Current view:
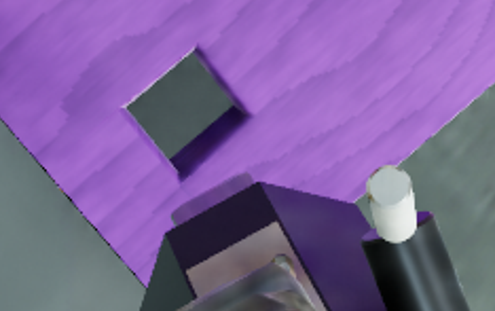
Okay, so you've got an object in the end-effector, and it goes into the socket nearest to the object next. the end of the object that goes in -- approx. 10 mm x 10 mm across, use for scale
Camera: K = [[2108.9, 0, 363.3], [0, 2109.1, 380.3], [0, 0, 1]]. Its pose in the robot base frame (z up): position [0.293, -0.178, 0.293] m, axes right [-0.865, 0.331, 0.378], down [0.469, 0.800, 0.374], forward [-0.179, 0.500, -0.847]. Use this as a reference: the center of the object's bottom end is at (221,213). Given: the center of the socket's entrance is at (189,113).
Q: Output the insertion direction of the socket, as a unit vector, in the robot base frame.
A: [0.00, 0.00, -1.00]
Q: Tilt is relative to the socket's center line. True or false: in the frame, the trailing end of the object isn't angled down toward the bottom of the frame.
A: False
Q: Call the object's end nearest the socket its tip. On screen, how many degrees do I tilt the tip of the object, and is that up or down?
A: 4°, down
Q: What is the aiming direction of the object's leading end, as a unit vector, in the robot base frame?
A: [-0.15, -0.03, -0.99]
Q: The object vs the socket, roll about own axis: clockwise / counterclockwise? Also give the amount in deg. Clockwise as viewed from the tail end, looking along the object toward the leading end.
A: clockwise, 8°
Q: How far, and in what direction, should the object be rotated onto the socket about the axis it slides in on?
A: 8 degrees counterclockwise
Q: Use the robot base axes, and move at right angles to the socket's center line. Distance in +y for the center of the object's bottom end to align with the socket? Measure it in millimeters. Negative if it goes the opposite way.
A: -3.0
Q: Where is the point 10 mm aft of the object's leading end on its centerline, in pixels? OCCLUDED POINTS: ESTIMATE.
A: (239,249)
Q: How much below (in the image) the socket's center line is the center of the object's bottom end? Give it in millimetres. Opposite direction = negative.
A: +4.8
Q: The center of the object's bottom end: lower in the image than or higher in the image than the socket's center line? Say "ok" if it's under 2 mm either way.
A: lower
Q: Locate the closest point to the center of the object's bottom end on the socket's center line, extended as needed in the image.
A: (254,169)
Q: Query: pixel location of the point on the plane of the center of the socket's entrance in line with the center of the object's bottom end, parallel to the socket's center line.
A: (159,154)
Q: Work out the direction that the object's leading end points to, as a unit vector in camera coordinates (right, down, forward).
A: [-0.25, -0.46, 0.85]
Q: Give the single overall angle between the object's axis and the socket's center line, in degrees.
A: 9°
